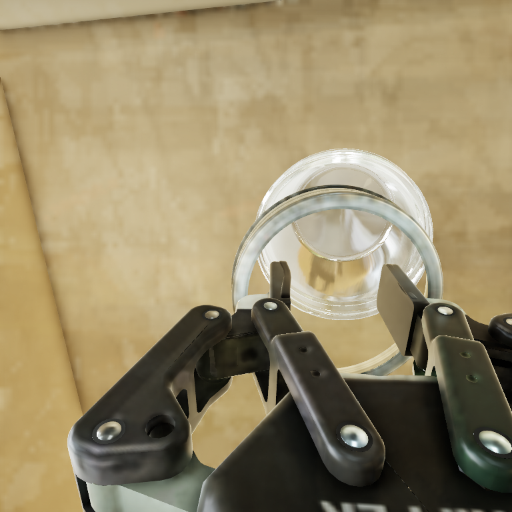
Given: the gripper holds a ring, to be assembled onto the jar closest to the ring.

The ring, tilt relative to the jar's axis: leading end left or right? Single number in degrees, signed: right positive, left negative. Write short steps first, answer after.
Leading end at x=330, y=284
10 mm back along its center line: x=334, y=292
If it were straight, that would be at x=329, y=294
The difference has a component of 4.9 px right
At about 2.41 px/mm, that's 4.9 / 2.41 = 2.0 mm
Its back end leans asin(2.0 / 10) = 12° that way, so its leading end points left
=> -12
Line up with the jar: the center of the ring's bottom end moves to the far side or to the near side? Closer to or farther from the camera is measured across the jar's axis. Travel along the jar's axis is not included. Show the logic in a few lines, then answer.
Leading end at x=330, y=284, jar at x=339, y=244
Gap along the axis ≈ 18.7 mm
Pushed straight on, it lands at x=331, y=268
Its miss has a component of 24.4 px to the far side
Scale that way ≈ 1.93 px/mm
Offset = 24.4 / 1.93 = 12.6 mm
=> Near side
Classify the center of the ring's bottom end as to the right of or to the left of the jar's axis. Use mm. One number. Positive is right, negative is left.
-2.6
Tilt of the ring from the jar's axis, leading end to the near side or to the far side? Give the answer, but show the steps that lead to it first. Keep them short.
Leading end at x=330, y=284
10 mm back along its center line: x=334, y=292
If it were straight, that would be at x=329, y=294
The difference has a component of 2.0 px to the near side
At about 2.13 px/mm, that's 2.0 / 2.13 = 0.9 mm
Its back end leans asin(0.9 / 10) = 5° that way, so its leading end points to the far side
=> Far side
